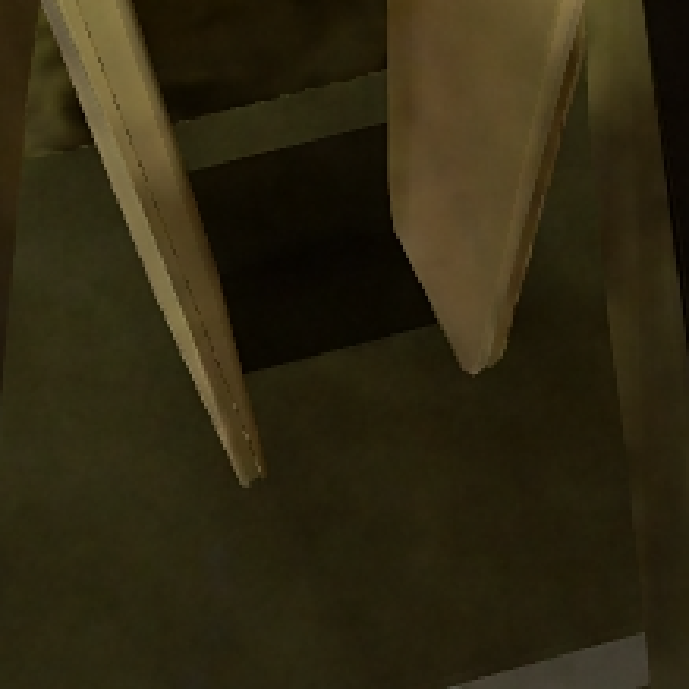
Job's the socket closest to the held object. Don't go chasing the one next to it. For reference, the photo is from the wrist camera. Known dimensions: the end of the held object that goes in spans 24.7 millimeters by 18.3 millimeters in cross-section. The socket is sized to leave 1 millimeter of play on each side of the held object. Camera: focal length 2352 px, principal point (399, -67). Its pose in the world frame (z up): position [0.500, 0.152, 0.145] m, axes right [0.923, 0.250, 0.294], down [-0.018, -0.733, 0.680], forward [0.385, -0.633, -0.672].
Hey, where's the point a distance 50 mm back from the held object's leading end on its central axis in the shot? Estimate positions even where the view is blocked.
(319, 218)

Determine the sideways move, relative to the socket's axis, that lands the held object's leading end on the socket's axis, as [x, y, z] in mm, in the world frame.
[0.7, 4.3, -10.2]

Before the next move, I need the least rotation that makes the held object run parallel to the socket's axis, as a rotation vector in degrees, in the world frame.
[-3, -1, -1]

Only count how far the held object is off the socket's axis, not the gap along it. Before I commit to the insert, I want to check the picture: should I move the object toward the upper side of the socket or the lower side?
Move it toward the upper side in the picture.

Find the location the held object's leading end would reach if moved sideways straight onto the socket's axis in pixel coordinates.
(318, 227)

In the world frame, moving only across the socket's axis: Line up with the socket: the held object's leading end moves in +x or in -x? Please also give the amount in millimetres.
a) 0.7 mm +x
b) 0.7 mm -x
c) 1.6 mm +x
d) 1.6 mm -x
a

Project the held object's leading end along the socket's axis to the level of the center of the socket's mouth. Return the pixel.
(331, 360)

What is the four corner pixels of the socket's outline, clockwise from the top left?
(156, 179), (427, 111), (485, 310), (205, 384)

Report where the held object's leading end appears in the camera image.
(331, 346)

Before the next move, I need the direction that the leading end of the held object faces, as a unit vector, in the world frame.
[0.34, -0.85, -0.40]

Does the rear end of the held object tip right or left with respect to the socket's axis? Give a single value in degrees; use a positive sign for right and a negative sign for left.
-0.3

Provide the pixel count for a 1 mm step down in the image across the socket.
10.3

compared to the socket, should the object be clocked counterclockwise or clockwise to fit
clockwise

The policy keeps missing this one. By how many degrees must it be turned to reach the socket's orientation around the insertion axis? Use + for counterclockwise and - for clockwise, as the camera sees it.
-11.0°

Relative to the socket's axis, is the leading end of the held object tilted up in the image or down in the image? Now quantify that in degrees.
Up, 3.7°

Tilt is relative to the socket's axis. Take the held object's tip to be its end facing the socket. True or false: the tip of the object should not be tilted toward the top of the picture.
True

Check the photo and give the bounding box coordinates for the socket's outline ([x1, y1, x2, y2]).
[156, 111, 485, 384]

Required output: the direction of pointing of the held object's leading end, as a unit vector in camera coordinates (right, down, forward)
[-0.01, 0.34, 0.94]

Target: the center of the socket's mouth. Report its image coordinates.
(319, 244)

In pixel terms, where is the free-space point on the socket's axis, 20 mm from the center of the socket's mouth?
(316, 178)

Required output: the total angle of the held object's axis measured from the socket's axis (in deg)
3.7°
